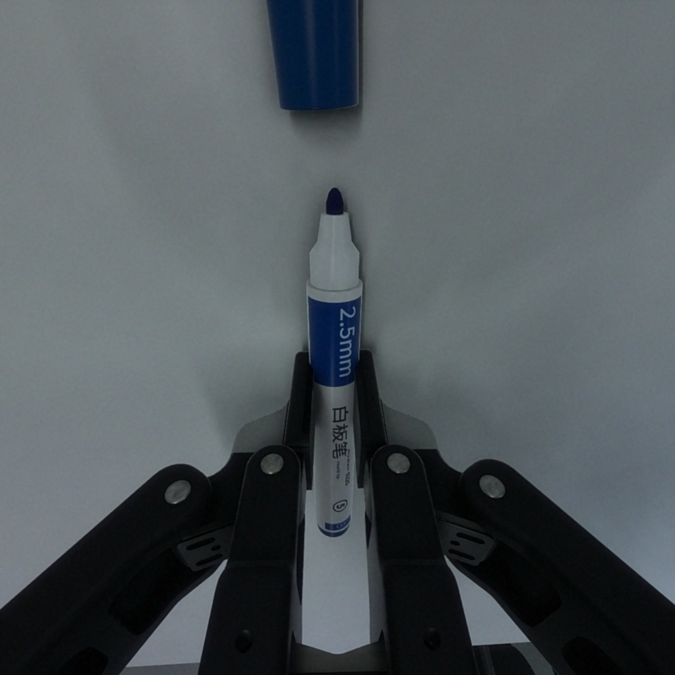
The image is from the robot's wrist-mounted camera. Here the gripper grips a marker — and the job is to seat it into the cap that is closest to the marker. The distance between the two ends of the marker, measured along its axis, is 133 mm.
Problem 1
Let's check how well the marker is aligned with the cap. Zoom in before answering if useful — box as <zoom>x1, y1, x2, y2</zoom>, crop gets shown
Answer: <zoom>190, 60, 430, 300</zoom>
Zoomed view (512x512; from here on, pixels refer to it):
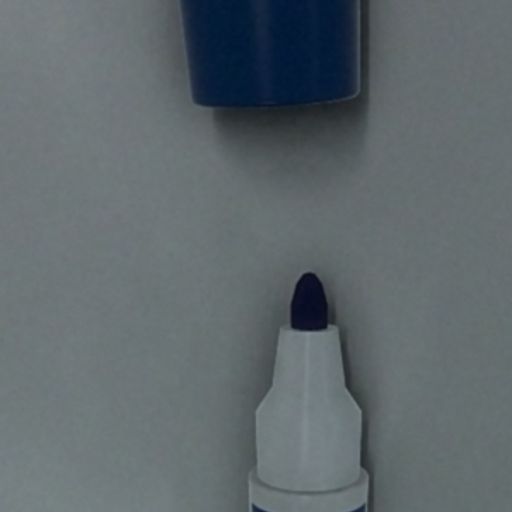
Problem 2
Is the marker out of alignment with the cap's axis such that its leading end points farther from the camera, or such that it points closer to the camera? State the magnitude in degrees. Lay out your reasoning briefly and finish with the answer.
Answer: Leading end at [309, 271]
20 mm back along its center line: [308, 443]
If it were straight, that would be at [316, 432]
The difference has a component of 12.3 px closer to the camera
At about 3.55 px/mm, that's 12.3 / 3.55 = 3.5 mm
Its rear end leans asin(3.5 / 20) = 10° that way, so its leading end points farther from the camera
Final answer: Farther, 10 degrees
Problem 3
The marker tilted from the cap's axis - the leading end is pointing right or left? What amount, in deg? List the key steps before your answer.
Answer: Leading end at [309, 271]
20 mm back along its center line: [308, 443]
If it were straight, that would be at [316, 432]
The difference has a component of 8.9 px left
At about 7.72 px/mm, that's 8.9 / 7.72 = 1.2 mm
Its rear end leans asin(1.2 / 20) = 3° that way, so its leading end points right
Final answer: Right, 3 degrees
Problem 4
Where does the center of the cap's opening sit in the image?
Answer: [275, 99]
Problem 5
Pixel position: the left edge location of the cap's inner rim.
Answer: [204, 103]
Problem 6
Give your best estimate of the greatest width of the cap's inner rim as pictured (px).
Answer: 143 px
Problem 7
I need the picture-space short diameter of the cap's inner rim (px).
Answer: 13 px
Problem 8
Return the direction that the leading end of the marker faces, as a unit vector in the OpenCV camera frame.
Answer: [0.01, -0.88, -0.48]
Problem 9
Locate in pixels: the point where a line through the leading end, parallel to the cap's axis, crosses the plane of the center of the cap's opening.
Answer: [301, 95]
